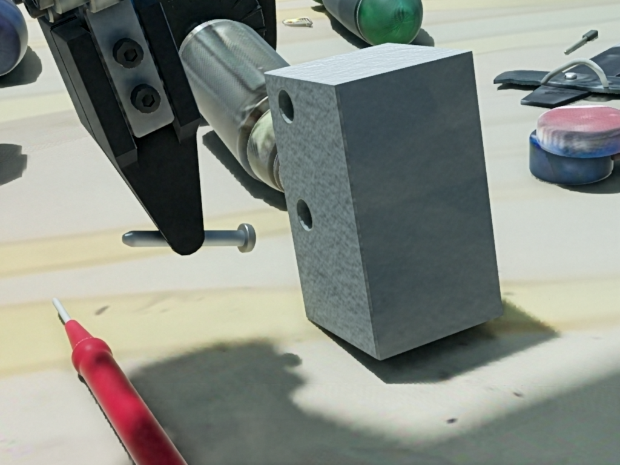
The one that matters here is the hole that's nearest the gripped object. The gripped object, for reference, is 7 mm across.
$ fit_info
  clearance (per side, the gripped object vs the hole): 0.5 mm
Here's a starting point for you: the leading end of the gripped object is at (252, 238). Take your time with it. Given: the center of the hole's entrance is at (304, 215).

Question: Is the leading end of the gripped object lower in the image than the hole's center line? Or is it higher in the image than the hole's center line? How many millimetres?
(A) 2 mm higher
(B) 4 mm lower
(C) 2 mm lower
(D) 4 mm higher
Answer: C

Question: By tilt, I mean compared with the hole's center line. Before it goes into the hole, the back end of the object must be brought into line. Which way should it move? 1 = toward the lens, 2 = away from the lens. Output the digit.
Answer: 2

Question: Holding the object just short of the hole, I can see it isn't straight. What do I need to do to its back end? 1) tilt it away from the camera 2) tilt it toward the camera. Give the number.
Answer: 1

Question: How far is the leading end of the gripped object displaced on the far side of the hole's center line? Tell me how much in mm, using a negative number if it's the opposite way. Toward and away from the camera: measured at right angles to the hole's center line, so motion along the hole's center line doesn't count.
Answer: -2

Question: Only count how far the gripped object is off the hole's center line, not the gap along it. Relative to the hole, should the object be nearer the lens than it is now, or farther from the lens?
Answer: Farther
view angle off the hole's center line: 67°
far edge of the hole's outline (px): (298, 216)
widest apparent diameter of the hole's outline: 33 px
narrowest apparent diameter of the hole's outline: 13 px
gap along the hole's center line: 15 mm
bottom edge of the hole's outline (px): (309, 231)

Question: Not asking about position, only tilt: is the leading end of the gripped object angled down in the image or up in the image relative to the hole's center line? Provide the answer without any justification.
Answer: down
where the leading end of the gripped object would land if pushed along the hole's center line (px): (309, 220)
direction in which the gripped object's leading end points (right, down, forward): [0.88, 0.00, 0.47]
